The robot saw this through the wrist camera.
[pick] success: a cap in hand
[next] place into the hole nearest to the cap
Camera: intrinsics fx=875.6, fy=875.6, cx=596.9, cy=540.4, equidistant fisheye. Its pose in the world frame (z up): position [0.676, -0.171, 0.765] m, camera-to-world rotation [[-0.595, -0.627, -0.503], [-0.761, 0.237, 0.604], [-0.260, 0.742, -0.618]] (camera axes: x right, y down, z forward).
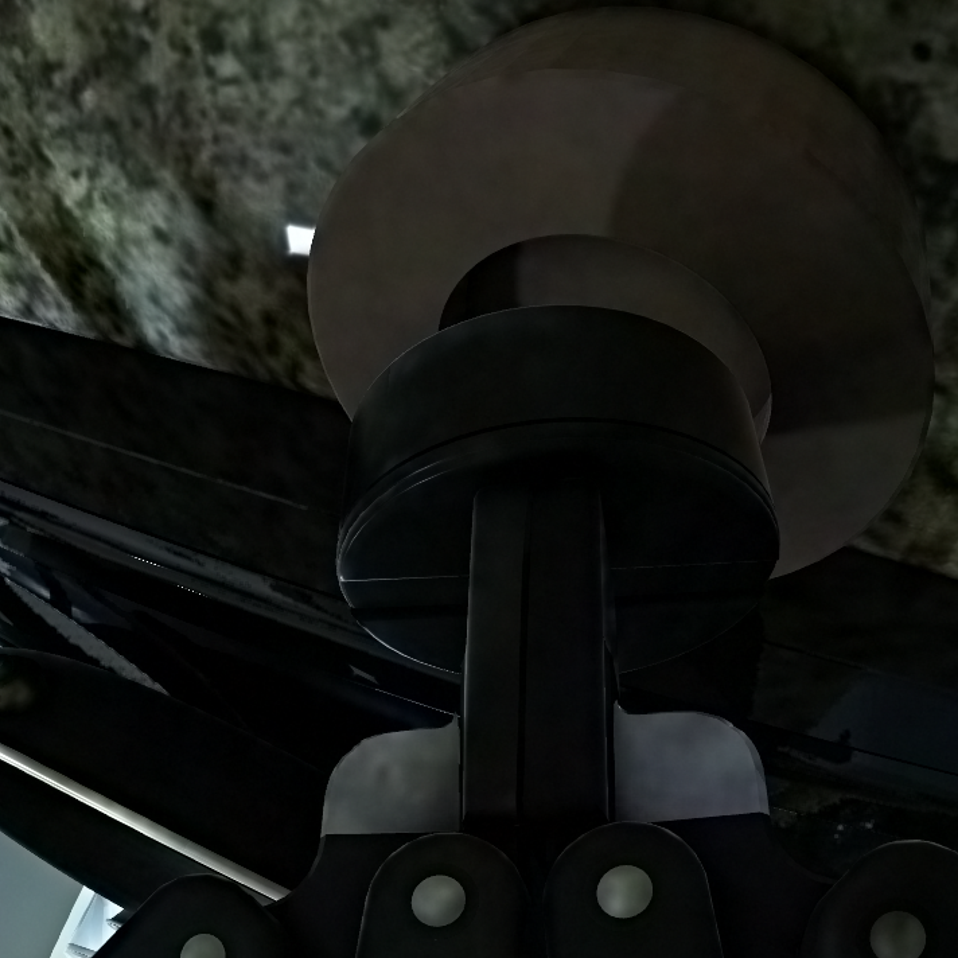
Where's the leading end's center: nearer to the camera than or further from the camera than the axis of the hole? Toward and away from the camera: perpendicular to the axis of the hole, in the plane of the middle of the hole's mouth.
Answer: nearer
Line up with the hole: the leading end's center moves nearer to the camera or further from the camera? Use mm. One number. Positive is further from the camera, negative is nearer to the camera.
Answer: +7
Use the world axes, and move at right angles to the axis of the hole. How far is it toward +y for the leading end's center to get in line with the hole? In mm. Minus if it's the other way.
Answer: +4
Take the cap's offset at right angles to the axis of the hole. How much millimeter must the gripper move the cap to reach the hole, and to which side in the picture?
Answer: 2 mm to the right
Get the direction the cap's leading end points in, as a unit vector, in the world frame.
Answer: [0.30, 0.20, -0.93]
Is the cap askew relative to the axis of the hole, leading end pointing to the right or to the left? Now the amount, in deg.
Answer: left, 21°
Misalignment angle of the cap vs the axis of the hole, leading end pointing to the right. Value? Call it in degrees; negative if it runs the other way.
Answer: -21
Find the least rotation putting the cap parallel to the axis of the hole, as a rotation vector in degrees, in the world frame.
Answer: [-12, 18, 0]
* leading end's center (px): [551, 454]
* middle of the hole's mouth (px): [598, 386]
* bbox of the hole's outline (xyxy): [437, 234, 771, 506]
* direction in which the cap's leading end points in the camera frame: [-0.09, -0.83, 0.55]
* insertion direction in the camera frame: [0.26, -0.74, 0.62]
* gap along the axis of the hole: 24 mm
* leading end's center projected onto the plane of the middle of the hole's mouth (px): [597, 349]
